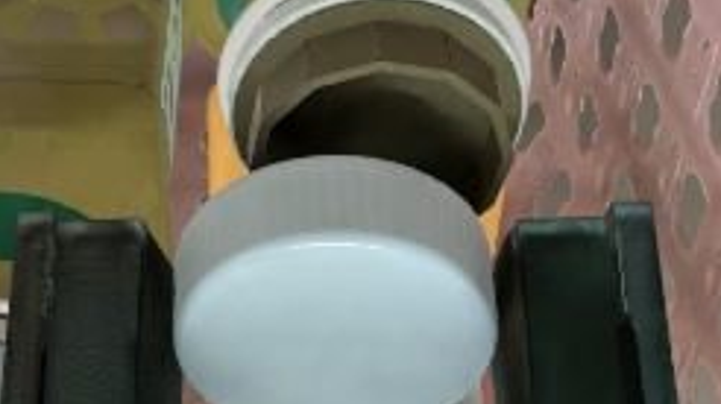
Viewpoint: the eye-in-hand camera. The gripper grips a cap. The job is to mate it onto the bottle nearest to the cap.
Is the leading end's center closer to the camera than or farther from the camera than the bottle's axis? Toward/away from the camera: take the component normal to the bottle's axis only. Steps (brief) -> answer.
Leading end at (332, 271), bottle at (381, 167)
Gap along the axis ≈ 11.1 mm
Pushed straight on, it lands at (329, 208)
Its miss has a component of 37.1 px farther from the camera
Scale that way ≈ 5.64 px/mm
Offset = 37.1 / 5.64 = 6.6 mm
Answer: farther

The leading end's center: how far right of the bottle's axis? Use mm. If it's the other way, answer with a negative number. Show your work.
Leading end at (332, 271), bottle at (381, 167)
Gap along the axis ≈ 11.1 mm
Pushed straight on, it lands at (329, 208)
Its miss has a component of 54.6 px left
Scale that way ≈ 7.82 px/mm
Offset = 54.6 / 7.82 = 7.0 mm
Answer: -7.0

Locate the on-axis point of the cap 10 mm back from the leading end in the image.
(334, 333)

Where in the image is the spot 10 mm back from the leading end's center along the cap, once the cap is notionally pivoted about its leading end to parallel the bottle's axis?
(335, 334)

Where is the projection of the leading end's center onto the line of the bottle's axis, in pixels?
(387, 230)
